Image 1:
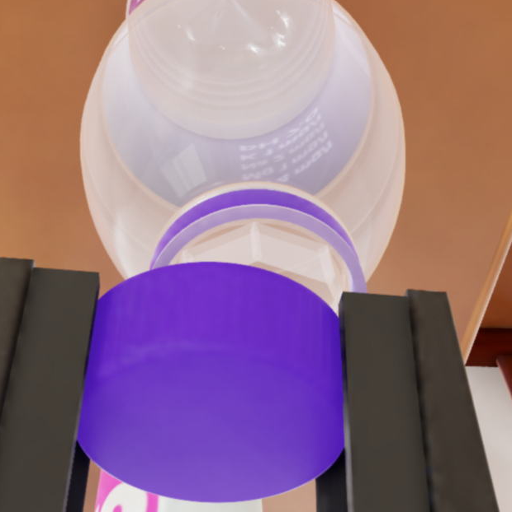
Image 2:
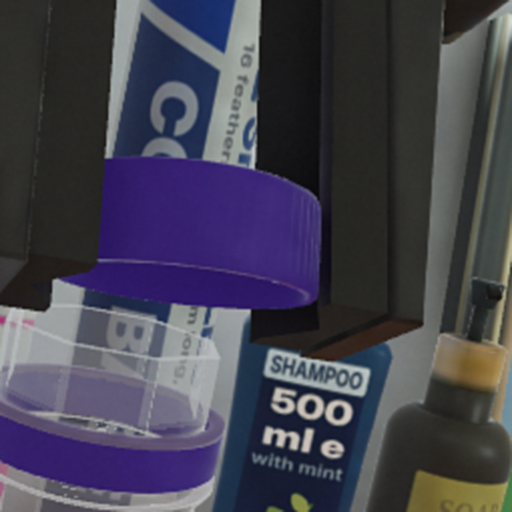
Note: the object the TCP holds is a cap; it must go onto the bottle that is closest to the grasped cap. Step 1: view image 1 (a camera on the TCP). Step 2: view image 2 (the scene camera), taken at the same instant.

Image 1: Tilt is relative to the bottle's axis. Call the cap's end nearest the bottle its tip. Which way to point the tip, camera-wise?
Away from the camera.
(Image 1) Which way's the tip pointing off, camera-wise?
Toward the camera.
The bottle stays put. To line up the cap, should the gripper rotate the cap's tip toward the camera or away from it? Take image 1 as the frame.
Rotate the tip 17.1° away from the camera.
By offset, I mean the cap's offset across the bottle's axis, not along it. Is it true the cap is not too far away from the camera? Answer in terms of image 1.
Yes
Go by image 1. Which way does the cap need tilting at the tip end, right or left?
Left
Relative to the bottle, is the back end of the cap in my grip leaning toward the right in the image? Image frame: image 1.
No
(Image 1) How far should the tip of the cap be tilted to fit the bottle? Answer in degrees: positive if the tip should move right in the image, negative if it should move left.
-3.3°
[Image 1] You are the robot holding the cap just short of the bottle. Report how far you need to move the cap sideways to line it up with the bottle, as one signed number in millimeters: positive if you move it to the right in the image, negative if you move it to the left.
+5.9 mm
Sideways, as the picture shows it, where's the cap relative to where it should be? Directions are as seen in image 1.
Too far left
